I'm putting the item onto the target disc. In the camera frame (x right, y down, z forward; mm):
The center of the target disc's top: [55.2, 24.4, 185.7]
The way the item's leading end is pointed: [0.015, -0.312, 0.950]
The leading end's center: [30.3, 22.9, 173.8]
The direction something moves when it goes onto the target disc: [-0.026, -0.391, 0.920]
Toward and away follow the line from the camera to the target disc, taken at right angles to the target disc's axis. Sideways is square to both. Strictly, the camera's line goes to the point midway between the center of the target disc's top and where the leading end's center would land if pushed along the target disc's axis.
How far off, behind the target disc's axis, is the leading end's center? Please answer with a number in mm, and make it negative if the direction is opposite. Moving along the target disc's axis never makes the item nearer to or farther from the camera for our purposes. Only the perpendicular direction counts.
-16.8
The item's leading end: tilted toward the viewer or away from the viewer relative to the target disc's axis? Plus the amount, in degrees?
Away, 5°
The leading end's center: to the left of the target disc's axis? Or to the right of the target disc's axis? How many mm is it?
Left, 19.6 mm
